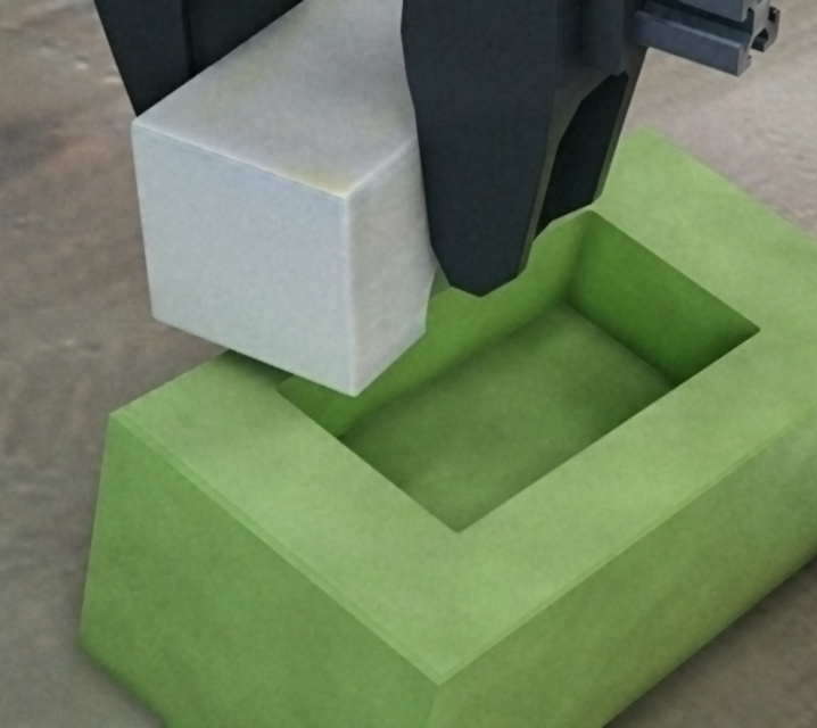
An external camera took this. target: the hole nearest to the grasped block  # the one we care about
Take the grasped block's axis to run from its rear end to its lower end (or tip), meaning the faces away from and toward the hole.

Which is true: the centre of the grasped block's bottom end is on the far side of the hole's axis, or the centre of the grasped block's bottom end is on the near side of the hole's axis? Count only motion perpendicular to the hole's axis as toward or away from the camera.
far side

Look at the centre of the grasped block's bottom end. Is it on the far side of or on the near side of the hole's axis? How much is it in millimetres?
far side, 9 mm

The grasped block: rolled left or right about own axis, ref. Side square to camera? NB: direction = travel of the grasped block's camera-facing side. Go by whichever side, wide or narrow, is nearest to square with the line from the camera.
left

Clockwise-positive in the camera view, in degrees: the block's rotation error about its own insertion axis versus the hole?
-9°

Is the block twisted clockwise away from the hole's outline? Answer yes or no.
No

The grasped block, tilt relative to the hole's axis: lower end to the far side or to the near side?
near side

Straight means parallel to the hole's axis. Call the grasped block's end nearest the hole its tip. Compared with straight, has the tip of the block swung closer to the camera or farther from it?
closer

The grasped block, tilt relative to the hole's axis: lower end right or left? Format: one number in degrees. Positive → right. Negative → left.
+12

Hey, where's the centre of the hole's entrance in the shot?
(529,357)

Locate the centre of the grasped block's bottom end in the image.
(393,238)

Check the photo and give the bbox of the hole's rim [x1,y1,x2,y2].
[271, 208, 762, 534]

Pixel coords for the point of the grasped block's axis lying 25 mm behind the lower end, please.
(387,69)

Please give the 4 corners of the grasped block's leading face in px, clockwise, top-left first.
(150,321), (425,100), (612,162), (354,401)

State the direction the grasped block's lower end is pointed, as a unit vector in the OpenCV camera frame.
[-0.02, 0.80, 0.61]

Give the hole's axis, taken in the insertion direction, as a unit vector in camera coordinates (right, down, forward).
[-0.23, 0.74, 0.64]

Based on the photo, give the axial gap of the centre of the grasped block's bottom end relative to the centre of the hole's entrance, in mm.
6 mm

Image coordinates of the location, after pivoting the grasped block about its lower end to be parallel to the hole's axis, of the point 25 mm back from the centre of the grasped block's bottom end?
(428,80)
